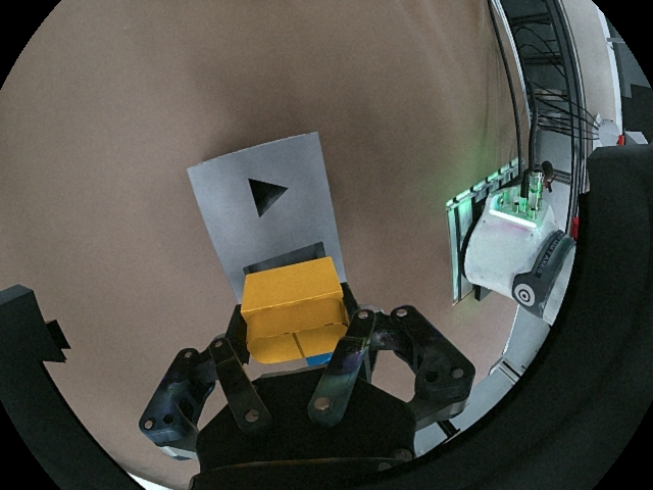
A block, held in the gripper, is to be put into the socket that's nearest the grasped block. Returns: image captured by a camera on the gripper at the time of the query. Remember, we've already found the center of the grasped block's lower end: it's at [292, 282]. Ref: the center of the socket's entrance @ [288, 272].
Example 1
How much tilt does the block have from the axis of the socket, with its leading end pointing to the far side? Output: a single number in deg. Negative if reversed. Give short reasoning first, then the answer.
Leading end at [292, 282]
50 mm back along its center line: [297, 336]
If it were straight, that would be at [312, 325]
The difference has a component of 5.8 px to the far side
At about 1.23 px/mm, that's 5.8 / 1.23 = 4.7 mm
Its back end leans asin(4.7 / 50) = 5° that way, so its leading end points to the near side
Final answer: -5
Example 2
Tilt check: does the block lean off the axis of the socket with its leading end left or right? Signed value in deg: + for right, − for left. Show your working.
Leading end at [292, 282]
50 mm back along its center line: [297, 336]
If it were straight, that would be at [312, 325]
The difference has a component of 18.1 px left
At about 1.73 px/mm, that's 18.1 / 1.73 = 10.5 mm
Its back end leans asin(10.5 / 50) = 12° that way, so its leading end points right
Final answer: 12
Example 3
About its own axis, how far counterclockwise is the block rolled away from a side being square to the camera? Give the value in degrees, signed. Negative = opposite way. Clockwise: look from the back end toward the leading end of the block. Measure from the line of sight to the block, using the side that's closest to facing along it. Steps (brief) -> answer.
Across its leading end, its midline runs from [252, 290] to [333, 273]
Square to the camera, that would run from [250, 285] to [334, 278]
So it's rolled about 10° counterclockwise
Final answer: 10
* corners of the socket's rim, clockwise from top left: [242, 267], [322, 240], [330, 276], [256, 302]
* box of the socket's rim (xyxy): [242, 240, 330, 302]
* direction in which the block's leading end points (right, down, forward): [-0.16, -0.52, 0.84]
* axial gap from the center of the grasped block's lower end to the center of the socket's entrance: 15.8 mm
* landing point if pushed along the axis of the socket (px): [288, 272]
